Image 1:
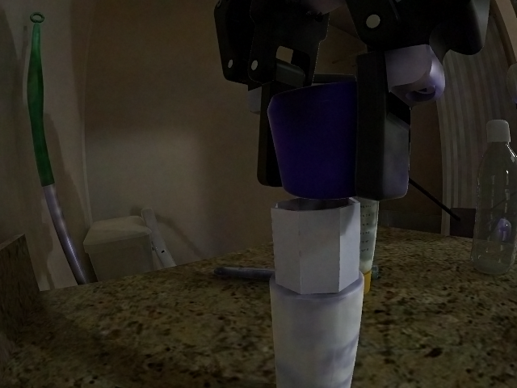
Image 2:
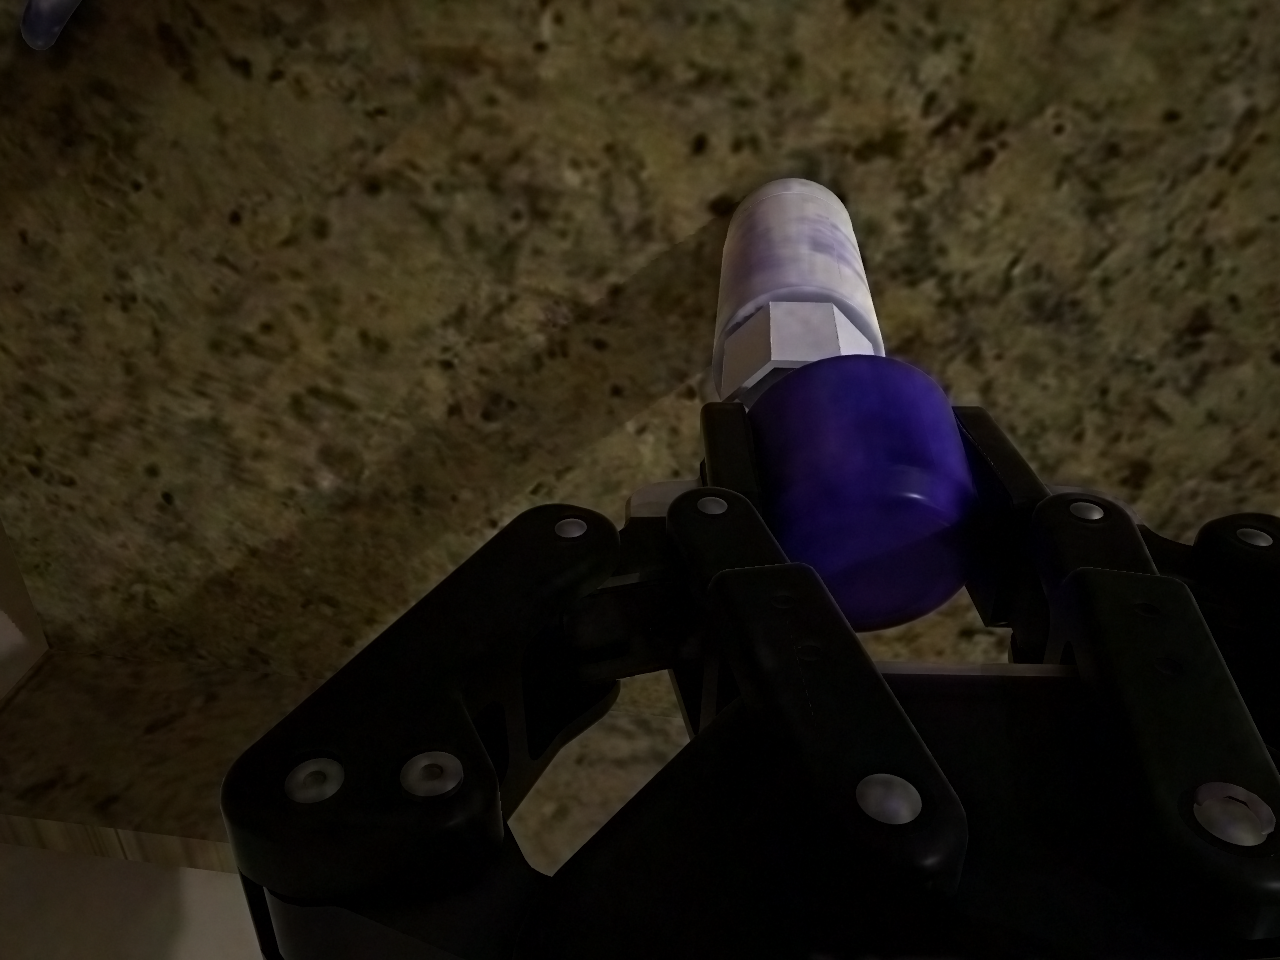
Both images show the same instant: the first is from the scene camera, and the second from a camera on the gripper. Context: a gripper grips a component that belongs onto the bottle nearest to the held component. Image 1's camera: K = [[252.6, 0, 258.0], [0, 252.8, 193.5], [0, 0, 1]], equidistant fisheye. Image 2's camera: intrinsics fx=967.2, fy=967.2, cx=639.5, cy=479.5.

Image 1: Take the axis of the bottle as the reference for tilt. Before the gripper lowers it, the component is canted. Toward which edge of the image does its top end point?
Left
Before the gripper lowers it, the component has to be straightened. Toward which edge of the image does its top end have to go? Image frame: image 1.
Right
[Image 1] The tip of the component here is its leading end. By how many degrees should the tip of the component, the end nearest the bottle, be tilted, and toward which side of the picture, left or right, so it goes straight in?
4° to the left
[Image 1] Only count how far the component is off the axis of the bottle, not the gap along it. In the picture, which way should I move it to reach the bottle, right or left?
left
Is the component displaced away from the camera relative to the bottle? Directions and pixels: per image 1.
No
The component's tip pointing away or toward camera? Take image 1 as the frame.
away
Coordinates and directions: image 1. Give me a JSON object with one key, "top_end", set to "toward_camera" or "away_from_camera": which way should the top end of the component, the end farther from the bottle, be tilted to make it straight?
{"top_end": "away_from_camera"}
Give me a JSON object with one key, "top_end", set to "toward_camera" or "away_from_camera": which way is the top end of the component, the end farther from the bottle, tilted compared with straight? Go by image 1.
{"top_end": "toward_camera"}
